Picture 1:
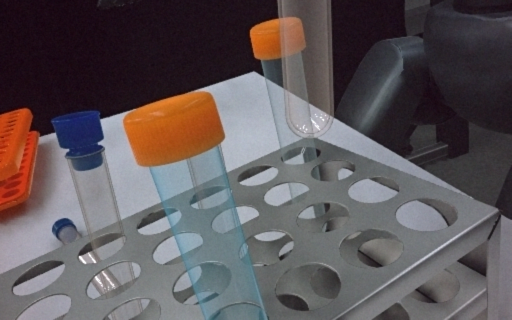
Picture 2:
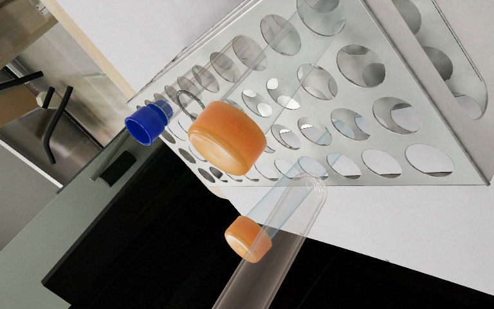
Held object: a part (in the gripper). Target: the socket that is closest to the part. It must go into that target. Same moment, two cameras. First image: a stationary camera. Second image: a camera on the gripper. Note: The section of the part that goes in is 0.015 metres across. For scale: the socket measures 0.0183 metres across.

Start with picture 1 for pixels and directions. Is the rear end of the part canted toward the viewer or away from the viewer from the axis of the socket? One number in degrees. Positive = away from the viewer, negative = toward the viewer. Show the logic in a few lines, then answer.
Leading end at (310, 137)
30 mm back along its center line: (306, 40)
If it were straight, that would be at (294, 43)
The difference has a component of 1.8 px away from the viewer
At about 0.64 px/mm, that's 1.8 / 0.64 = 2.8 mm
Its rear end leans asin(2.8 / 30) = 5° that way, so its leading end points toward the viewer
Answer: 5
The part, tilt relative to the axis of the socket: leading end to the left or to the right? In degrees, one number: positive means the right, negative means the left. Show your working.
Leading end at (310, 137)
30 mm back along its center line: (306, 40)
If it were straight, that would be at (294, 43)
The difference has a component of 11.6 px to the right
At about 3.49 px/mm, that's 11.6 / 3.49 = 3.3 mm
Its rear end leans asin(3.3 / 30) = 6° that way, so its leading end points to the left
Answer: -6
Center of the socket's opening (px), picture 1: (322, 216)
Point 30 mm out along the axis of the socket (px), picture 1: (309, 138)
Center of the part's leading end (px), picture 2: (315, 178)
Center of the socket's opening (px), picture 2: (350, 125)
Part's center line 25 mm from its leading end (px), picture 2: (286, 229)
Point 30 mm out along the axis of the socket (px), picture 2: (314, 178)
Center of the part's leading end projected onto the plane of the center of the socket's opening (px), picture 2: (351, 124)
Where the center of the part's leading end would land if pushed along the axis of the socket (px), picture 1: (323, 215)
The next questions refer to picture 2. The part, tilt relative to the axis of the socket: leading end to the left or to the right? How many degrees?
Left, 3 deg
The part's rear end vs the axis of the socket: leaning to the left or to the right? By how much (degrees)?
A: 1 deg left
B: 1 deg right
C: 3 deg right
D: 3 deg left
C
